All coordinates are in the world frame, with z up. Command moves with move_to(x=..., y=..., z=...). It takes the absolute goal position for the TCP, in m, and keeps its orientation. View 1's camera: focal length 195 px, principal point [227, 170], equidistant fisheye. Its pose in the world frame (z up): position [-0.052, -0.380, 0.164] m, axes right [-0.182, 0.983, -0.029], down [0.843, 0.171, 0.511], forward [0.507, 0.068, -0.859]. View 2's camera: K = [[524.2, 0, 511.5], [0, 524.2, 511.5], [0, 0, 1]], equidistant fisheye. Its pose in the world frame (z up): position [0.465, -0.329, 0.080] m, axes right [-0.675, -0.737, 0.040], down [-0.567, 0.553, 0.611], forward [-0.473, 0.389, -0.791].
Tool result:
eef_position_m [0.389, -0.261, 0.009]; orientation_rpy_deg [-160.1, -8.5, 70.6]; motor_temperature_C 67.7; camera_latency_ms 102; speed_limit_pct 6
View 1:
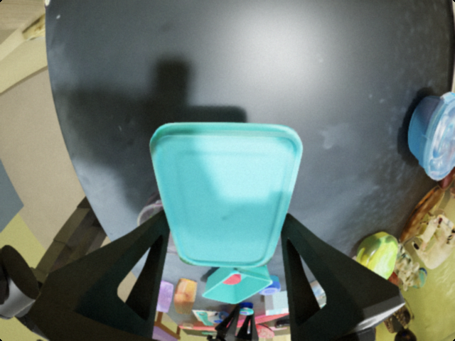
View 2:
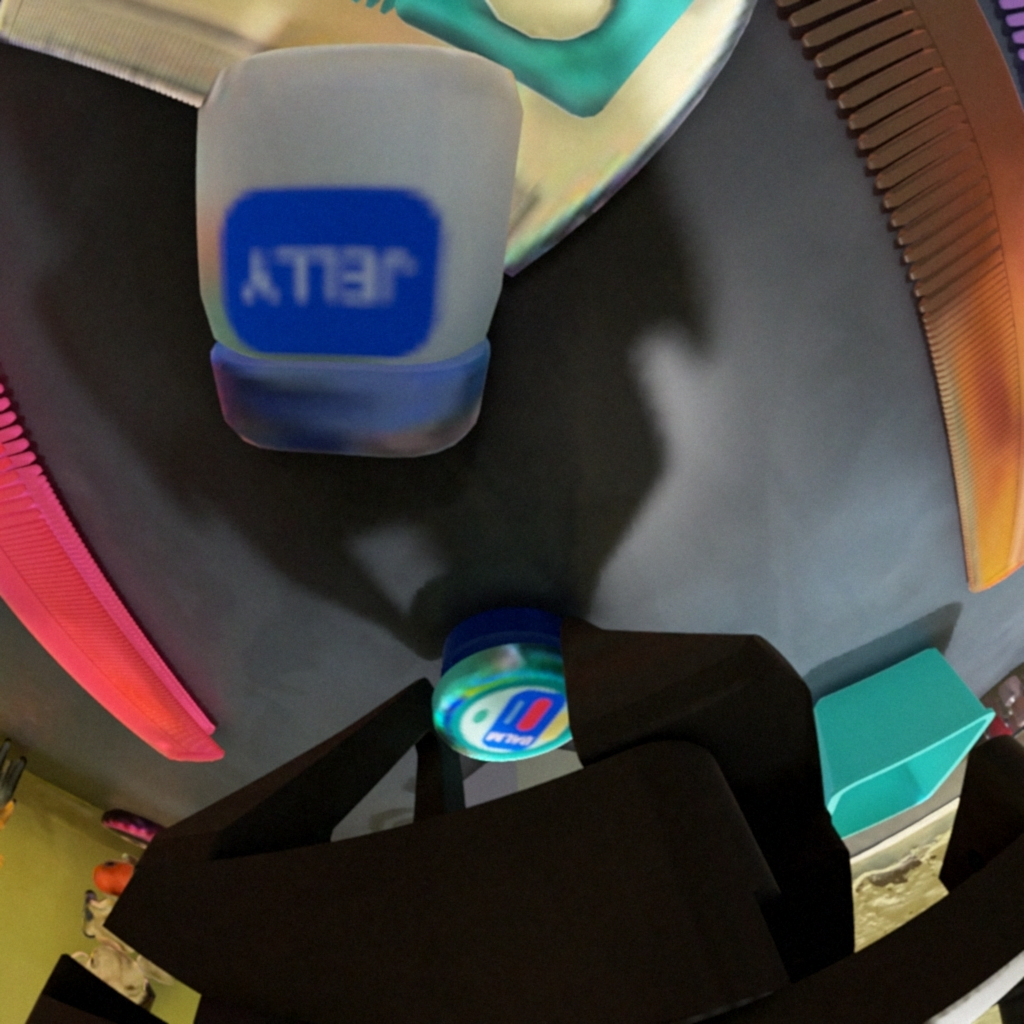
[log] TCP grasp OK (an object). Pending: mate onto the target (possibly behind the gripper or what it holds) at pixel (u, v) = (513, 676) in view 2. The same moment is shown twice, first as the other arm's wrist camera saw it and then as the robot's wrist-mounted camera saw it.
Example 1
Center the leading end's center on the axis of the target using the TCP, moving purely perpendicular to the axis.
move_to(x=0.387, y=-0.260, z=0.009)
